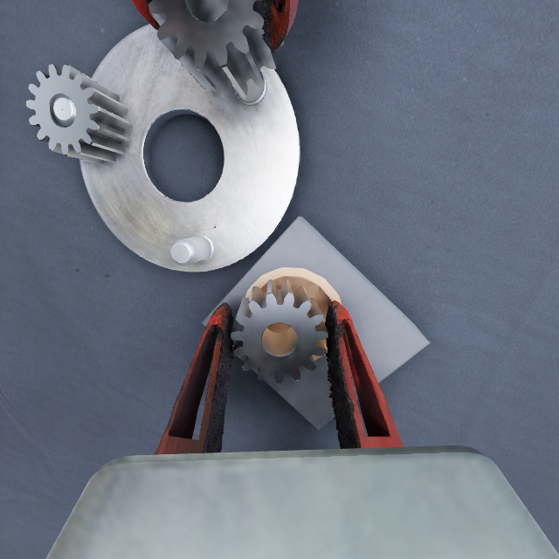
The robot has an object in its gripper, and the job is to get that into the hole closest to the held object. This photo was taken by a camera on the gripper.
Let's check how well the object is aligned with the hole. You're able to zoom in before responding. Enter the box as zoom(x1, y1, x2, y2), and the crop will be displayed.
zoom(200, 220, 380, 400)
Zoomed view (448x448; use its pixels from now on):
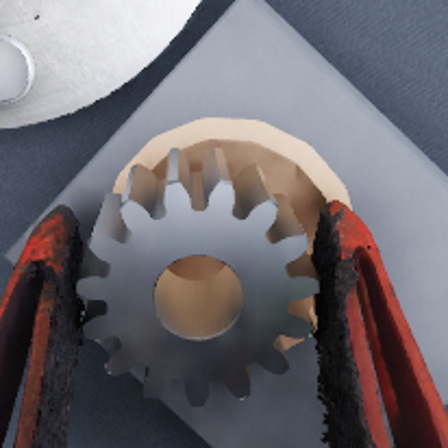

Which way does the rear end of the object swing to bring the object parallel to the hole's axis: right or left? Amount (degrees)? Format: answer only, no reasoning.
Left, 10°

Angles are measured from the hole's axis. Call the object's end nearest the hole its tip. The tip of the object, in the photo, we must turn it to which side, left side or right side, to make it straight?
right

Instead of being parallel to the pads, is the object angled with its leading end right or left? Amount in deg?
Left, 1°

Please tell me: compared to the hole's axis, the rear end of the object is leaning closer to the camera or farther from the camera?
Closer

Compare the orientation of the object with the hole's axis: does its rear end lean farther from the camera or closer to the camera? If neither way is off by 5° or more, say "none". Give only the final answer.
none

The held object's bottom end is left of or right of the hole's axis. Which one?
Left

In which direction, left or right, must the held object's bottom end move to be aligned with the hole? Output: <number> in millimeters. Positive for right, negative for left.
6.4

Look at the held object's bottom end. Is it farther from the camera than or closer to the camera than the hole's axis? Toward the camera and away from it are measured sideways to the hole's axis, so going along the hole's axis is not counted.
Closer
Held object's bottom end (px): (195,245)
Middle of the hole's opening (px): (227,243)
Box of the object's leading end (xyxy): [92, 146, 295, 339]
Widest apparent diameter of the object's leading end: 204 px
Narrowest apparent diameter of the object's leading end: 192 px
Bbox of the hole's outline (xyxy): [124, 139, 336, 340]
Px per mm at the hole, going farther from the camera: 4.2
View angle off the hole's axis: 22°
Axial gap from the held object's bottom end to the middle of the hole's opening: 10.1 mm
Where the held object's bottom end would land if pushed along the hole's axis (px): (202,229)
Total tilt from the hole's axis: 10°
